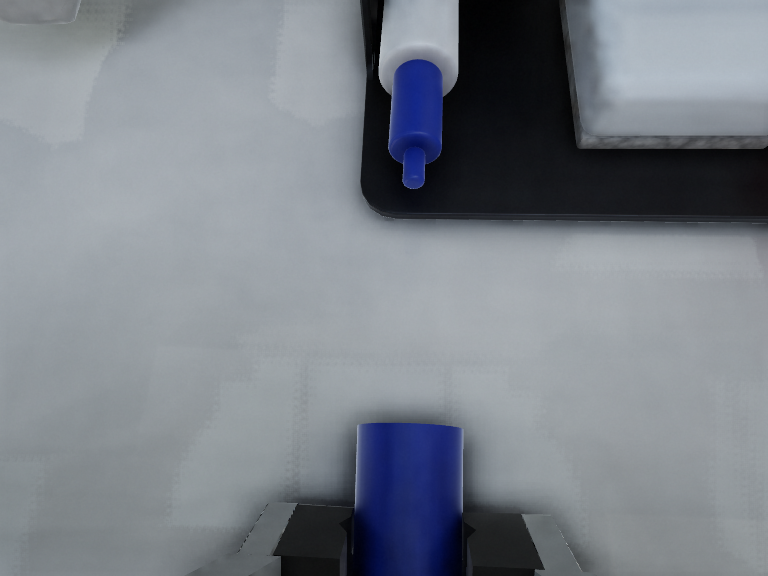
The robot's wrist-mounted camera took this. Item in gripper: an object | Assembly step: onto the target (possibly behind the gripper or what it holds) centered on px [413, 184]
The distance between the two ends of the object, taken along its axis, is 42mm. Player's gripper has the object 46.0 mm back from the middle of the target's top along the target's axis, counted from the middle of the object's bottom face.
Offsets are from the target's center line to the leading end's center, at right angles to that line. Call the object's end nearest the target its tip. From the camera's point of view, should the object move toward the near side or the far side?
Toward the near side.
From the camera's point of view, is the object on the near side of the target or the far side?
The far side.
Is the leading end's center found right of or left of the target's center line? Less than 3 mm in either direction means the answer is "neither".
neither
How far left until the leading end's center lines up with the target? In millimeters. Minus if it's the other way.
0
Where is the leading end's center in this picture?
[410, 427]
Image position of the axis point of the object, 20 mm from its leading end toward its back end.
[407, 552]
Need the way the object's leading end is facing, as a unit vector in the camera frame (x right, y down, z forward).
[0.04, -0.94, 0.35]
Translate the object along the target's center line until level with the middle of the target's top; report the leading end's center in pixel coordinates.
[414, 205]
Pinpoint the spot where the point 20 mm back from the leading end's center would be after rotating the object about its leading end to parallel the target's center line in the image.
[407, 552]
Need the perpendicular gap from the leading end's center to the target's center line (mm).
8 mm
